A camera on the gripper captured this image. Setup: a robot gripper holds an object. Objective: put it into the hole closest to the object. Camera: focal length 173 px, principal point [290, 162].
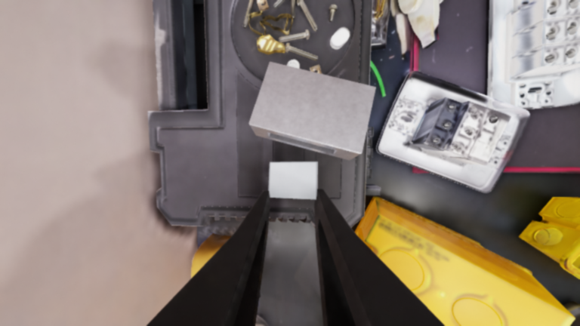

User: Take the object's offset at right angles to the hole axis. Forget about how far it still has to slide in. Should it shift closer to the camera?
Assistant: Yes

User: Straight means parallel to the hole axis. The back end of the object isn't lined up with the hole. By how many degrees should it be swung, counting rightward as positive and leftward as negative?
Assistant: -14°

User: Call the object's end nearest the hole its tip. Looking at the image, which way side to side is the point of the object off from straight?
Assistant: Left

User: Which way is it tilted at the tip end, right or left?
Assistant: left

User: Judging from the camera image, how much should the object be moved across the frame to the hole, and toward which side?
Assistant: 2 mm toward the right
